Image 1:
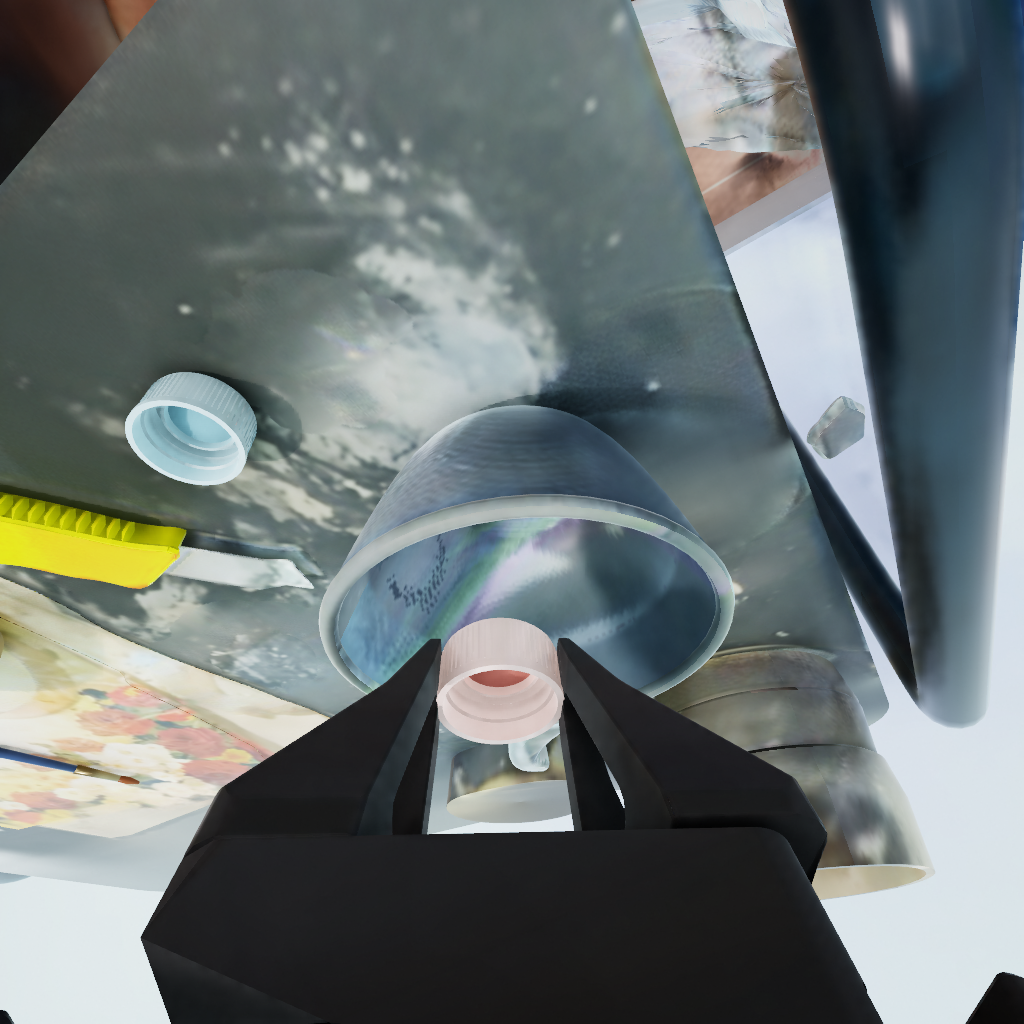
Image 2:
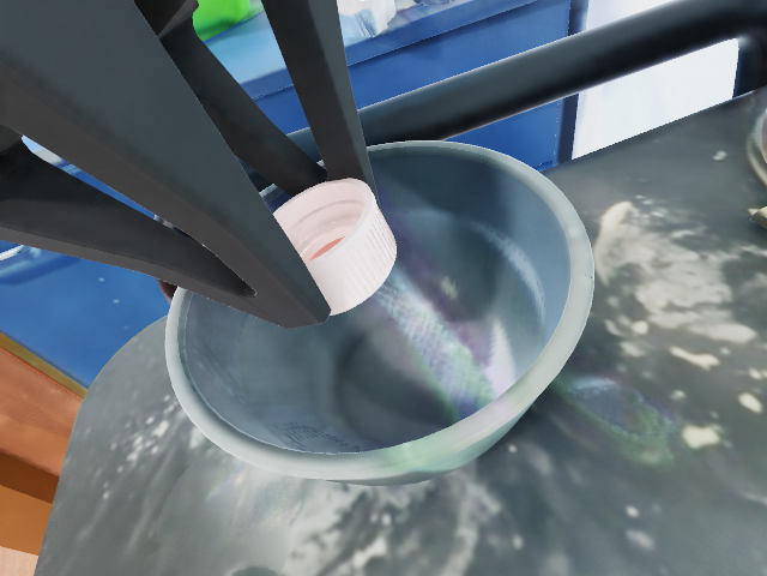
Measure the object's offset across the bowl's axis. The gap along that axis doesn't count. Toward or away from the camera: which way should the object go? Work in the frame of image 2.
Away from the camera
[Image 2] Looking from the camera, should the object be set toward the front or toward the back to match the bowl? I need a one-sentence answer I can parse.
It should be set toward the back.
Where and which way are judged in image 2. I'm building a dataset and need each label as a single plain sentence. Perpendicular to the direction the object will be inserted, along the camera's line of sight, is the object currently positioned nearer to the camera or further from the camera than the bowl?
It is positioned nearer to the camera.
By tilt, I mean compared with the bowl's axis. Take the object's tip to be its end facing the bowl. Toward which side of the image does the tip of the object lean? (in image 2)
Right
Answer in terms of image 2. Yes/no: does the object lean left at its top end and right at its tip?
yes
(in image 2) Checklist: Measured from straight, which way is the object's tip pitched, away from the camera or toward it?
The tip is pitched 6° toward the camera.
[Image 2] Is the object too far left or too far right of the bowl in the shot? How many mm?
Left, 6.1 mm
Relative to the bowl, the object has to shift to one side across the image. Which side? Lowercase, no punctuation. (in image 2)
right
